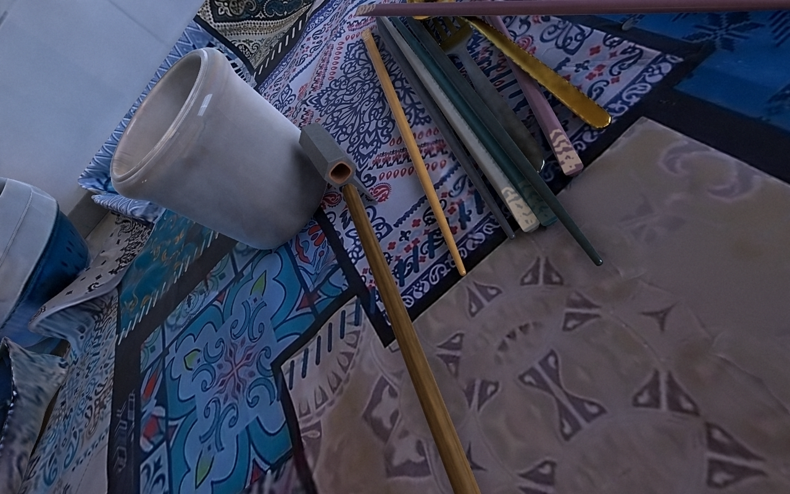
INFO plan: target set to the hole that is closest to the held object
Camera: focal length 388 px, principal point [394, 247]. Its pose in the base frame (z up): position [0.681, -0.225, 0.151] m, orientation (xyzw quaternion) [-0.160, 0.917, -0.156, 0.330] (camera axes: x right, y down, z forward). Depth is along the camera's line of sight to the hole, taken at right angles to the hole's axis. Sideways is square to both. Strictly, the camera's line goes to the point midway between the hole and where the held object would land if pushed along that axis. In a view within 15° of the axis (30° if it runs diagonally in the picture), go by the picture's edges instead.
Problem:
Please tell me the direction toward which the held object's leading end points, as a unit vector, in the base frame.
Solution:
[0.79, -0.60, -0.07]
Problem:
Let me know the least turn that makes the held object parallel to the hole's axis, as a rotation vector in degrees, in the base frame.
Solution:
[-2, -4, 8]
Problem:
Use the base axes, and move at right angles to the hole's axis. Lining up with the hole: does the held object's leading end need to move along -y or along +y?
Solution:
-y
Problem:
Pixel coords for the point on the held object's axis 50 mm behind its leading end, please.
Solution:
[373, 252]
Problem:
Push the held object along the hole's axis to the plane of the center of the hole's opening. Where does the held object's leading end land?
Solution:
[346, 185]
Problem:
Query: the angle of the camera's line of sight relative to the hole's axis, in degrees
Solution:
35°
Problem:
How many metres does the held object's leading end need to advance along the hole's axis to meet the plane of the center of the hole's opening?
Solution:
0.0034 m
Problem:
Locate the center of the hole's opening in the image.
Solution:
[340, 172]
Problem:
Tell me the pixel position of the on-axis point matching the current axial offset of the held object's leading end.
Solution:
[343, 175]
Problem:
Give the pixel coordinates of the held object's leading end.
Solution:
[348, 189]
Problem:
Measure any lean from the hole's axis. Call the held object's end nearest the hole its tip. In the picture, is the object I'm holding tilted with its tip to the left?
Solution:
No
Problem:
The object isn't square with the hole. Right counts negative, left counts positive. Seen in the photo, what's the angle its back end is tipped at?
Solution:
9°
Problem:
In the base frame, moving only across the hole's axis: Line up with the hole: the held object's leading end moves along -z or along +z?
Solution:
+z
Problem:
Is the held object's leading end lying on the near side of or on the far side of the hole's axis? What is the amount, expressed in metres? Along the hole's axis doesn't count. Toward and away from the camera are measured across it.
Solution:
far side, 0.0090 m
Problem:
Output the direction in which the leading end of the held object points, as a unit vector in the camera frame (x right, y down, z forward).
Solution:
[-0.30, -0.67, 0.68]
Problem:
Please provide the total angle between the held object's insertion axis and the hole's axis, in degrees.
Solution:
9°
